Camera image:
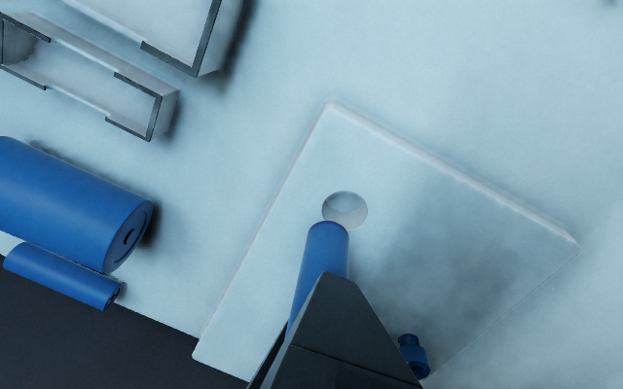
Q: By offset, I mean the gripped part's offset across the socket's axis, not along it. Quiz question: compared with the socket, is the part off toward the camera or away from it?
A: Away from it
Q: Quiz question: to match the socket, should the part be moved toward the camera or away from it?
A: Toward it
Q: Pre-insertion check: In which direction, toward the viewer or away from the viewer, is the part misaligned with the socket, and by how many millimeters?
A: Away from the viewer, 11.4 mm
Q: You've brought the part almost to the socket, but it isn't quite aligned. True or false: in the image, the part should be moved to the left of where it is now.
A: False
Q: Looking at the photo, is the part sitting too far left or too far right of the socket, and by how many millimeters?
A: Too far left, 5.4 mm
